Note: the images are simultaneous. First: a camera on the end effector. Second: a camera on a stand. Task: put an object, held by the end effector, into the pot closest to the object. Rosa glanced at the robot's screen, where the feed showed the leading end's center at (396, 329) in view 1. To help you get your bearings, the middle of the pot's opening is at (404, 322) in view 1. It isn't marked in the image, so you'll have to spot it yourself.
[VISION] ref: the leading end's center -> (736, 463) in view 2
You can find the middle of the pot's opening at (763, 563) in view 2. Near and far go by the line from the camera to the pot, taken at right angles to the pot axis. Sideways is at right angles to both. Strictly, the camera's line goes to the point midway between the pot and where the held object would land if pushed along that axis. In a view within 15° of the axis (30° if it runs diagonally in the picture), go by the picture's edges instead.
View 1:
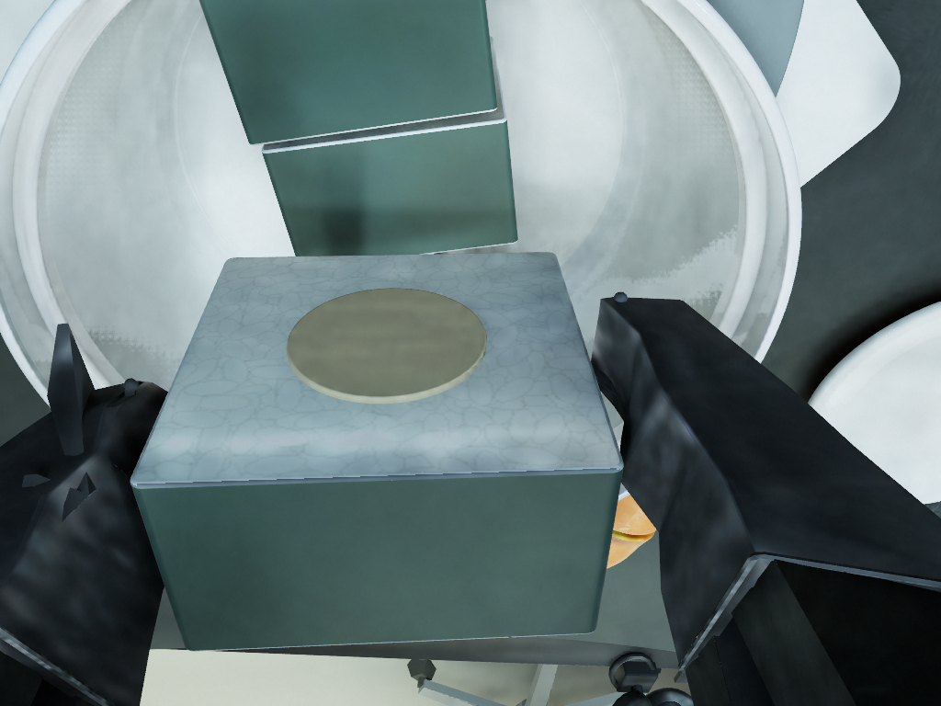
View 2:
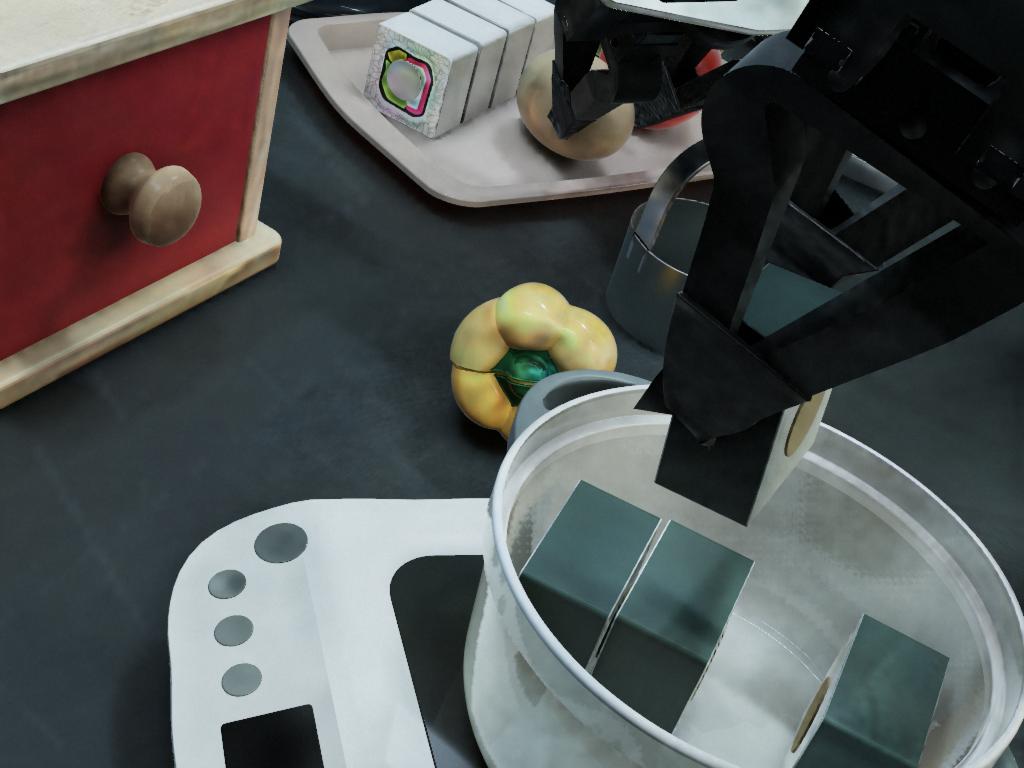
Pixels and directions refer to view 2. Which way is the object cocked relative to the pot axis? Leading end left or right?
right
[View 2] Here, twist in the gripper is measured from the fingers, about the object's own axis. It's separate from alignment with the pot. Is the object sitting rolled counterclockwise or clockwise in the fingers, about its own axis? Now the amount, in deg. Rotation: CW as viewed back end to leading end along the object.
clockwise, 4.4°
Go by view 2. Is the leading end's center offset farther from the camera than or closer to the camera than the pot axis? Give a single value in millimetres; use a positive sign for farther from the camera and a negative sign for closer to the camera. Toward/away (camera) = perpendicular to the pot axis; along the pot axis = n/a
1.9
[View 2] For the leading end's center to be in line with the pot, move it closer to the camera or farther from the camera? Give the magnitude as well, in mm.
closer, 1.9 mm
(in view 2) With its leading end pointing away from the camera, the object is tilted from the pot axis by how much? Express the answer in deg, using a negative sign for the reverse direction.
-1.4
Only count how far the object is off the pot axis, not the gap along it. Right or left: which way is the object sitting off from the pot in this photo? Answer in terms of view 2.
left
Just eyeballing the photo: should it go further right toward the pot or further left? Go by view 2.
It should go further right.
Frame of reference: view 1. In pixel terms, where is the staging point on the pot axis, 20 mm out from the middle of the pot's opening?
(401, 418)
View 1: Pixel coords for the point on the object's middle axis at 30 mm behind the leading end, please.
(389, 515)
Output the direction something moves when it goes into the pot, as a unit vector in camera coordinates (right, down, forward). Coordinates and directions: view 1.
[-0.05, -0.65, 0.76]
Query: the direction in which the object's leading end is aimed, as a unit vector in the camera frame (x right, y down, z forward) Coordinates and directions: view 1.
[-0.06, -0.57, 0.82]
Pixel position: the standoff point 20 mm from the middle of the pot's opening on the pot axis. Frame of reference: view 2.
(798, 493)
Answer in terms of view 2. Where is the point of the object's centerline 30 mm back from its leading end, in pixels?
(774, 339)
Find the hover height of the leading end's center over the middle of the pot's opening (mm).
18.8 mm
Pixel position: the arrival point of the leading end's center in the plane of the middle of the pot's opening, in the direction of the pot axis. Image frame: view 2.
(706, 529)
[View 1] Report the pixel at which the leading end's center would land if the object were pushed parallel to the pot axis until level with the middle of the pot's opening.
(400, 244)
